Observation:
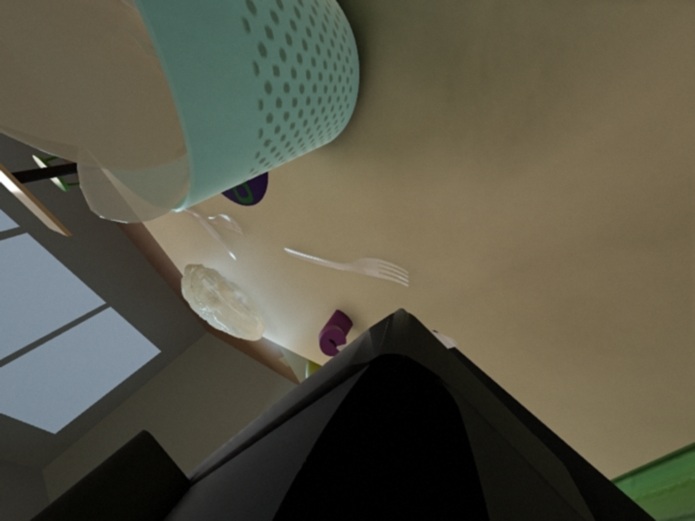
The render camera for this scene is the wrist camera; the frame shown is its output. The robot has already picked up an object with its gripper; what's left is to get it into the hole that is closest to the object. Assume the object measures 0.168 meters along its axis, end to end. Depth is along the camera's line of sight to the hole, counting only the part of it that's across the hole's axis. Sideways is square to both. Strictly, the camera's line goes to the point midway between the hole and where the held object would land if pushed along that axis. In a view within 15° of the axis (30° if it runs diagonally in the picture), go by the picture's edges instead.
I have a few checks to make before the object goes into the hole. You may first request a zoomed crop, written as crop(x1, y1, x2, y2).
crop(280, 310, 380, 410)
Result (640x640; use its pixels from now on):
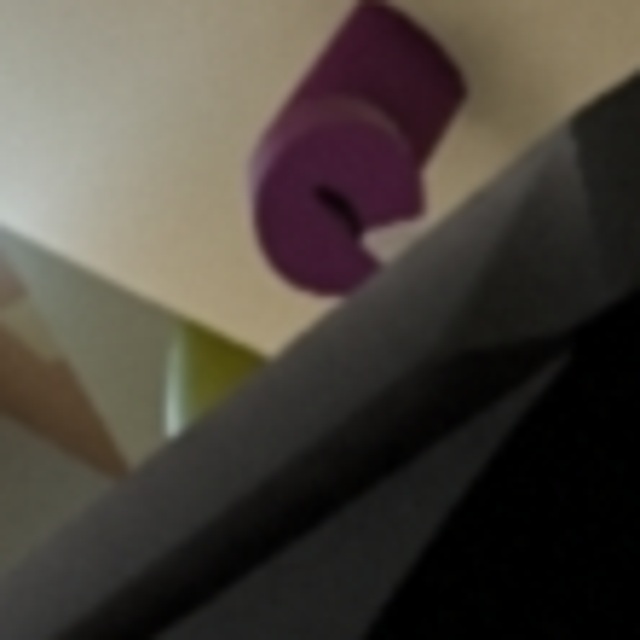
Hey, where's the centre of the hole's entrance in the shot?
[341, 209]
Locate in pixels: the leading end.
[381, 260]
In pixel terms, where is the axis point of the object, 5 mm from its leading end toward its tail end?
[387, 258]
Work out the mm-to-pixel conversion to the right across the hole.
5.7
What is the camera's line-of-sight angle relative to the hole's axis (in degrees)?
22
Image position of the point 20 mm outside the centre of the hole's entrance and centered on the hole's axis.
[359, 254]
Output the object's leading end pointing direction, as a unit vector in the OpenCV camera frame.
[-0.24, 0.42, 0.87]
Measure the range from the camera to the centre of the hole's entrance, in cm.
25.4 cm
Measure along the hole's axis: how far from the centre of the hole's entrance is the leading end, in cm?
Can't tell exactly at this size: probably 1.90 to 4.60 cm. A closer look would help.
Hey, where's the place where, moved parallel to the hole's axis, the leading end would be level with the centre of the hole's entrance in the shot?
[359, 208]
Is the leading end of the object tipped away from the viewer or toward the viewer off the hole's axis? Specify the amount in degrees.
Unclear from this view: probably between 2° toward and 34° away. A closer look or another angle would help.
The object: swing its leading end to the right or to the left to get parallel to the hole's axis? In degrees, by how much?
Hard to tell from this view: probably between 10° left and 24° right. I'd look again from closer, or from another side.
